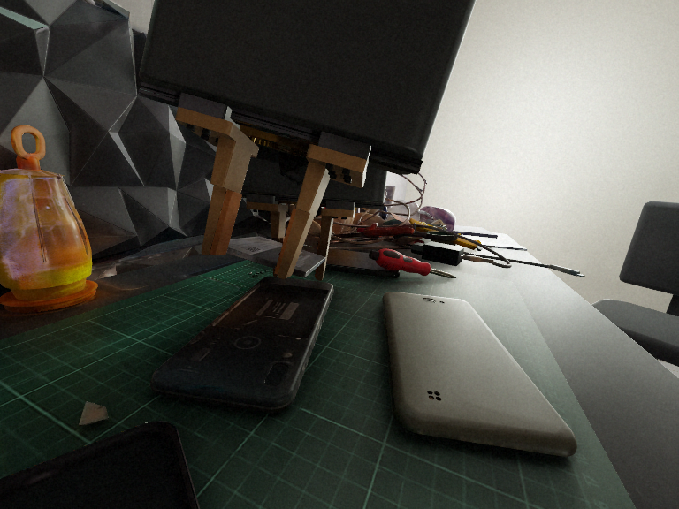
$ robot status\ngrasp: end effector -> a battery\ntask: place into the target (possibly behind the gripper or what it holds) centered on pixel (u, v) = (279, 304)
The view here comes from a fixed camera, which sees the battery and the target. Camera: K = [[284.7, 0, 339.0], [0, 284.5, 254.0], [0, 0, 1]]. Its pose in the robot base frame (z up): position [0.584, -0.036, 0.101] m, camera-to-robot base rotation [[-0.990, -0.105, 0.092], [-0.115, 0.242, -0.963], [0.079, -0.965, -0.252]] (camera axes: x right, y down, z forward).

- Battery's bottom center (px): [276, 255]
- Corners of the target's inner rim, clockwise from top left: [209, 325], [260, 281], [328, 290], [308, 338]
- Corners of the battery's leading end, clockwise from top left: [207, 247], [258, 240], [324, 261], [304, 278]
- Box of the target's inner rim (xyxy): [209, 281, 328, 338]
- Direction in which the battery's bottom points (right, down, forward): [-0.29, 0.95, 0.13]
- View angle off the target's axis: 65°
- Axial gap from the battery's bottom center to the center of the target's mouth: 38.5 mm
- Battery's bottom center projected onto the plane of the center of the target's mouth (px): [275, 305]

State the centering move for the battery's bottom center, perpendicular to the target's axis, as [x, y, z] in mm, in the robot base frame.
[-2.1, -2.3, 0.0]

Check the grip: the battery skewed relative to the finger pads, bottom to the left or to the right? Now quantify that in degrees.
Unclear from this view: somewhere between 29° left and 16° right. A closer look or another angle would help.

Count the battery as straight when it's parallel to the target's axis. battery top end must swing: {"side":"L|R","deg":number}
{"side":"L","deg":14}

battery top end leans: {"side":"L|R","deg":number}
{"side":"R","deg":14}

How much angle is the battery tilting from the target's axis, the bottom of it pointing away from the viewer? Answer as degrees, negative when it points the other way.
-4

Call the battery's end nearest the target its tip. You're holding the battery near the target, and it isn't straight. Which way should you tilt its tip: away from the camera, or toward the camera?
away

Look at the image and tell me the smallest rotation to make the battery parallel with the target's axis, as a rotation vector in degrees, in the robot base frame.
[-8, 12, 0]

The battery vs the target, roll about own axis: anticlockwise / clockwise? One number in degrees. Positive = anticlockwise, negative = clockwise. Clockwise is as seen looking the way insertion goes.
-1

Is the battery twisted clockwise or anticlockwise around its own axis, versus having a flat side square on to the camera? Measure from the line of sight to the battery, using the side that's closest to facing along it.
Clockwise

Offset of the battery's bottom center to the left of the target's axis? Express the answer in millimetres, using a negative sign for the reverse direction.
2.7

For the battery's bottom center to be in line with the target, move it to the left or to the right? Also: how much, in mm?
Right, 2.7 mm
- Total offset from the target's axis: 3.1 mm
